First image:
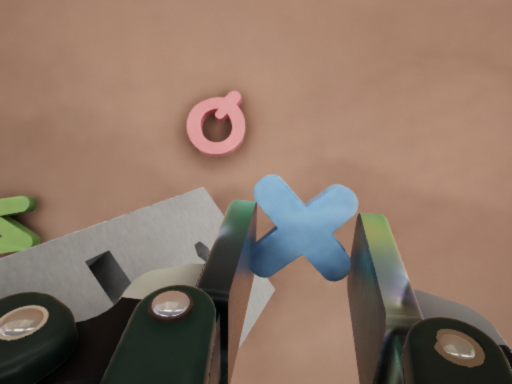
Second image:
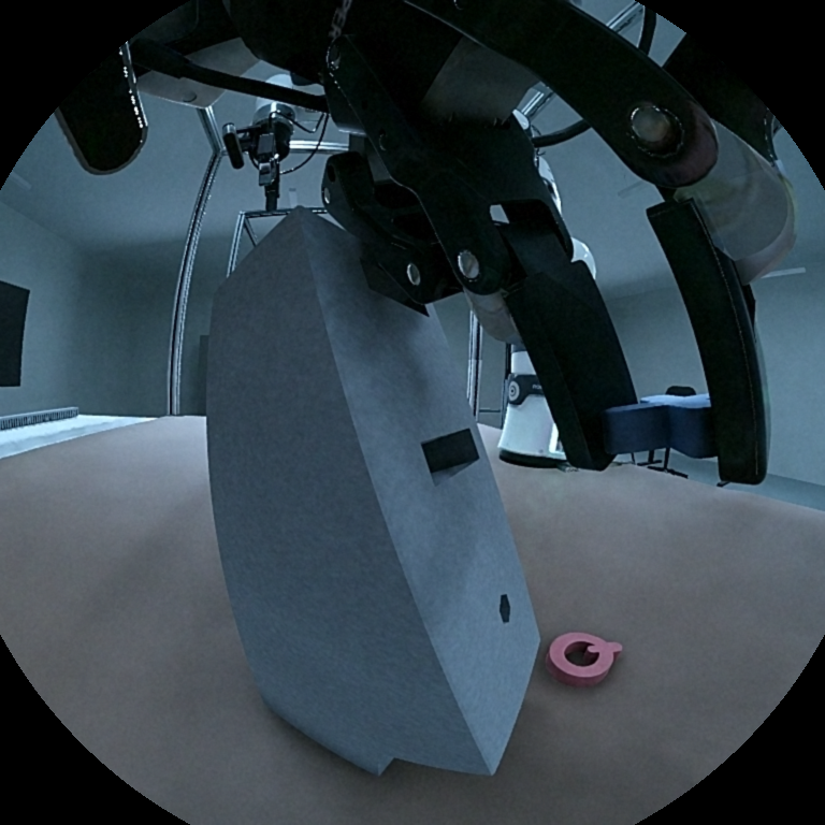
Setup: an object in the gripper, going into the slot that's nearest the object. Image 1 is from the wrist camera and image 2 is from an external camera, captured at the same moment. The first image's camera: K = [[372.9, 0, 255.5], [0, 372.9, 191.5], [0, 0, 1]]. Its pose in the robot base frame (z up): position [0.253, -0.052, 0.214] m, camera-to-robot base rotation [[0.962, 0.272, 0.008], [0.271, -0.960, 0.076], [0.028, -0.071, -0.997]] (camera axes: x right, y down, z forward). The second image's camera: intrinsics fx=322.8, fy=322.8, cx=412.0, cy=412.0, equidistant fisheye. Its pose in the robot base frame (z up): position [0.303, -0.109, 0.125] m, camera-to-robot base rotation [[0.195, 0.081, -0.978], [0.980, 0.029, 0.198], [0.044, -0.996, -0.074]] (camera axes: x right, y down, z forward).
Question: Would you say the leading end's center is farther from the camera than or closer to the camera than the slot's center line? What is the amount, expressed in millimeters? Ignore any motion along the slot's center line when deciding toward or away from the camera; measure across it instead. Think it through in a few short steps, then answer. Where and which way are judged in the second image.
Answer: The second image: leading end at [603, 432], slot at [455, 452]
The first image: leading end at [253, 267], slot at [130, 304]
Let g be the gap along the axis, d the offset away from the second image's camera, and s the offset downward in the second image
s ≈ 5.9 mm
In the second image it looks 28.0 mm out along the axis: 0.93 g + 0.38 d - 0.02 s = 28.0
In the first image it looks 9.9 mm across the axis (down is positive): -1.0 d + 0.07 s = 9.9
Solving: g = 34.1 mm, d = -9.5 mm
Answer: Closer, 9.5 mm

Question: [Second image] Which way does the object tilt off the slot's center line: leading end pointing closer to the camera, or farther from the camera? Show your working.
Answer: If it were straight, the object would be seen about 94° from end-on
It's seen about 101° from end-on
Its rear end leans 101 - 94 = 7° farther from the camera, so its leading end points closer to the camera
Answer: Closer

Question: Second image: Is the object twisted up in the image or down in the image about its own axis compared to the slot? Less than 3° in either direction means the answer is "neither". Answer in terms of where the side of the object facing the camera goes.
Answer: Down

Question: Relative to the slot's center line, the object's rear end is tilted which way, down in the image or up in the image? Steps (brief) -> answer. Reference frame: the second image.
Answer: Leading end at [603, 432]
20 mm back along its center line: [693, 417]
If it were straight, that would be at [693, 396]
The difference has a component of 20.4 px down in the image
At about 5.21 px/mm, that's 20.4 / 5.21 = 3.9 mm
Its rear end leans asin(3.9 / 20) = 11° that way, so its leading end points up in the image
Answer: Down

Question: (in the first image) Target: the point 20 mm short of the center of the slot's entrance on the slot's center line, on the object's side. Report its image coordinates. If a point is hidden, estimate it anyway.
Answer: [181, 269]

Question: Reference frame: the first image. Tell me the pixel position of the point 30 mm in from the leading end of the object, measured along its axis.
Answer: [345, 188]

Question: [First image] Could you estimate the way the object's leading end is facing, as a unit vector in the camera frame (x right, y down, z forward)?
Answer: [-0.74, 0.66, 0.13]

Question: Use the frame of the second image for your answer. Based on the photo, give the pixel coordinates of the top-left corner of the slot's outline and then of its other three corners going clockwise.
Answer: [420, 442], [469, 427], [479, 458], [434, 487]

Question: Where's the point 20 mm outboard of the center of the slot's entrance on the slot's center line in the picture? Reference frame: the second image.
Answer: [533, 426]

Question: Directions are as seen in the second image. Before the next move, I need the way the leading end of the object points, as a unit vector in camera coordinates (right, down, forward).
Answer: [-0.92, 0.13, 0.37]

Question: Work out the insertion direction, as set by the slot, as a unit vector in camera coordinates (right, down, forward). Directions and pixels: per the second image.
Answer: [-0.83, 0.33, 0.46]

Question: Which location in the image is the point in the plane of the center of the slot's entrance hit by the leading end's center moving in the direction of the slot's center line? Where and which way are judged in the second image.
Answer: [447, 481]

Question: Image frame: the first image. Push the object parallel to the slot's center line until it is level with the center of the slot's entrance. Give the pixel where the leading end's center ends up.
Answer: [161, 325]

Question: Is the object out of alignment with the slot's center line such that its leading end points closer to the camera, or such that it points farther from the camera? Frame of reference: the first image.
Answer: Closer

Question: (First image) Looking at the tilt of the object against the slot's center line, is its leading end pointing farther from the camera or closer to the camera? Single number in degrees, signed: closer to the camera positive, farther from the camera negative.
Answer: 11
